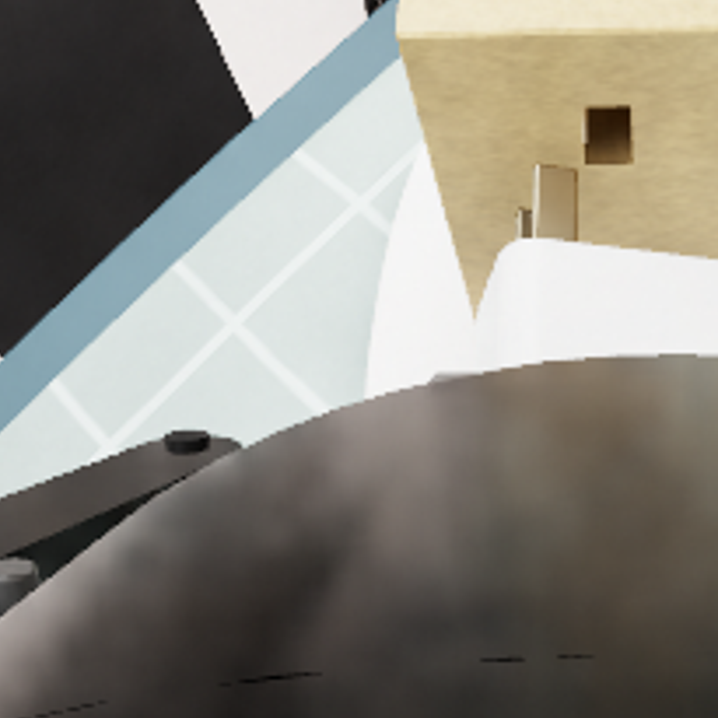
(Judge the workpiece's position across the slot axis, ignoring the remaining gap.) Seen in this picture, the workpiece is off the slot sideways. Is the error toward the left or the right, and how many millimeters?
Toward the left, 9 mm
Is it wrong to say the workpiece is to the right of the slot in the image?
Yes
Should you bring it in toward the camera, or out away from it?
In toward the camera
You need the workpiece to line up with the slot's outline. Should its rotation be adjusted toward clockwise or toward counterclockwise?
It should be adjusted toward counterclockwise.
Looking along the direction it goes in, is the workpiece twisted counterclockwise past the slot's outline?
No.
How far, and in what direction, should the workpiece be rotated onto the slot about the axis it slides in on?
16 degrees counterclockwise
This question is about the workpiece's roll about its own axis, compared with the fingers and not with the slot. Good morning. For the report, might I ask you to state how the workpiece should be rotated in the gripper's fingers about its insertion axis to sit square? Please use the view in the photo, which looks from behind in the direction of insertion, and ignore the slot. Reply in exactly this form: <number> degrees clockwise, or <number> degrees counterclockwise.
16 degrees counterclockwise
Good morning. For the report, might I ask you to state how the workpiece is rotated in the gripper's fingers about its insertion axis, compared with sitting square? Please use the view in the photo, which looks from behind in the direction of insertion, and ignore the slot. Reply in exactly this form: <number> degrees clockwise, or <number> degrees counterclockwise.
16 degrees clockwise
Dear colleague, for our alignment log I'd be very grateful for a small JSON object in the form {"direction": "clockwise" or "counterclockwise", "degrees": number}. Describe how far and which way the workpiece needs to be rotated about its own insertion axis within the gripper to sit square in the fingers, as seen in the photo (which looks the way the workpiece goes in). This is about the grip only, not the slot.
{"direction": "counterclockwise", "degrees": 16}
